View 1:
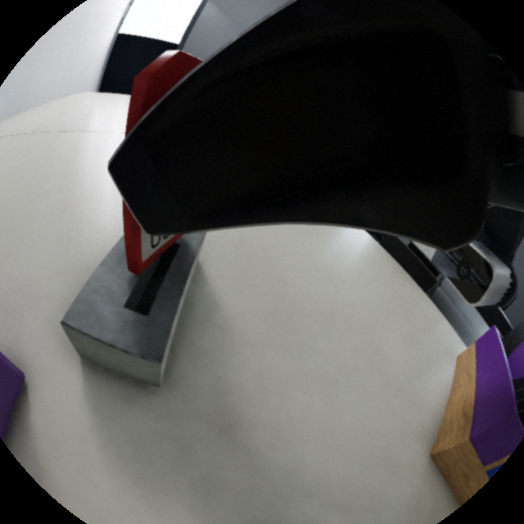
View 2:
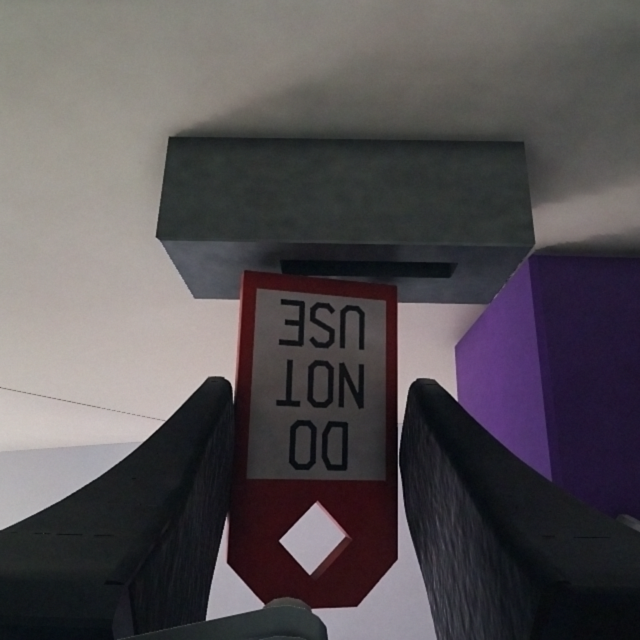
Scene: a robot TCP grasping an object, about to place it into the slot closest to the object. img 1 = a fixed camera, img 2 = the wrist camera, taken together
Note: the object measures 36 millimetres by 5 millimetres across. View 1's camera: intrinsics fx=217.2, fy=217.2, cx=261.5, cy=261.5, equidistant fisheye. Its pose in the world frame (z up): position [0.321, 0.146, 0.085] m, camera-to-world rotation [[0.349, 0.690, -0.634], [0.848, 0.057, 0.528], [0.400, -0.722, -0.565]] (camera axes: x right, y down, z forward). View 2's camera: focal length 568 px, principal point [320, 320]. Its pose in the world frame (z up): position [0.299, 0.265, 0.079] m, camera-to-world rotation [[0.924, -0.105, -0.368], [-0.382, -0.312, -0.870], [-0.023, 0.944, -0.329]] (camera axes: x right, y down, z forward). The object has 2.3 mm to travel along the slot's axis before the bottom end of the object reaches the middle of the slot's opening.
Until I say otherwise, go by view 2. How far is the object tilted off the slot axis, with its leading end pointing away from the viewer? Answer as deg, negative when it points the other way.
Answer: -6.7
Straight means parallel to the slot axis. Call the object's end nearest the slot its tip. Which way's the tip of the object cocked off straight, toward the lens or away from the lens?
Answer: Toward
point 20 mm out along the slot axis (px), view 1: [161, 225]
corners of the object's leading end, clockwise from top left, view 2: [244, 269], [398, 285], [390, 290], [241, 275]
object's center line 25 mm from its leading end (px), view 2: [317, 389]
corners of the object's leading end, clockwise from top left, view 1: [127, 270], [179, 227], [188, 230], [137, 276]
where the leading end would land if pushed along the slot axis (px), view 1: [160, 252]
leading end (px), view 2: [320, 280]
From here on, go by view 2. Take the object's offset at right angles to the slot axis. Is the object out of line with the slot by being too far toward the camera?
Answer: No
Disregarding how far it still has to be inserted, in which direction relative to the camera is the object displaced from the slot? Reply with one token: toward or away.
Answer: away
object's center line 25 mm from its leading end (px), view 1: [164, 189]
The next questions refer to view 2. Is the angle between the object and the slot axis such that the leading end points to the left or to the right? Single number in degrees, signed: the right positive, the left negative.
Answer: +0.5
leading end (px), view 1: [161, 247]
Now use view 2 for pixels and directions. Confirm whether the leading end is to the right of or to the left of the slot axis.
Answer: left
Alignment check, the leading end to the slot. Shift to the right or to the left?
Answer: right
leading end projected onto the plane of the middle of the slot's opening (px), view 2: [321, 271]
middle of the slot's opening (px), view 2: [367, 269]
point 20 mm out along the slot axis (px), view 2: [367, 353]
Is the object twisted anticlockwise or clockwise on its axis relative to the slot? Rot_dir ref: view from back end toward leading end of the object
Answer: clockwise
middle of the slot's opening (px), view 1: [155, 270]
